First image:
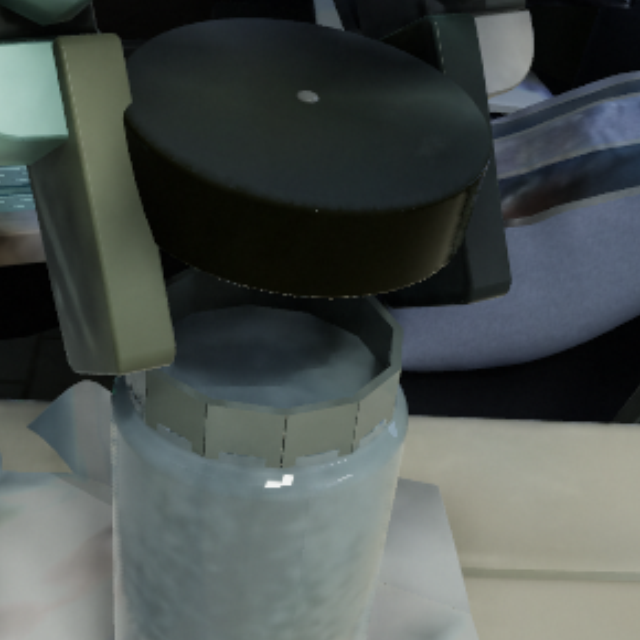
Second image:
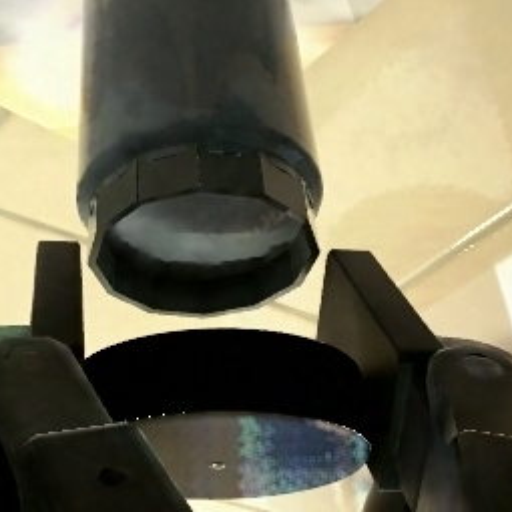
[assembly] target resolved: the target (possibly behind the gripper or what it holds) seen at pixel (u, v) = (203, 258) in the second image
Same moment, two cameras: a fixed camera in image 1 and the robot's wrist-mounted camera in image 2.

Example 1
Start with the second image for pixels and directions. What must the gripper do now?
Tilt the held workpiece's tail end 8 degrees toward the viewer, pivoting on its leading end. Move the held workpiece 1.9 mm toward the viewer. Then guide it straight on.
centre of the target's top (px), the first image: (267,328)
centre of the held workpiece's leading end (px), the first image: (290,188)
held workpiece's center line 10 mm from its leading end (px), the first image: (304,115)
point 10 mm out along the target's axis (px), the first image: (272,265)
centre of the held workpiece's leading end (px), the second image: (212,383)
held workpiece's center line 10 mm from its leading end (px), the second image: (216,448)
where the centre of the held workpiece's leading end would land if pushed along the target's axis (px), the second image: (203,264)
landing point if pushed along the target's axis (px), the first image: (276,335)

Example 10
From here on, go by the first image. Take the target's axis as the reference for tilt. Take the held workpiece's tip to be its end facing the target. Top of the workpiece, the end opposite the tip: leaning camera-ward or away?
Camera-ward

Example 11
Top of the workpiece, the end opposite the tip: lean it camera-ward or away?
Away
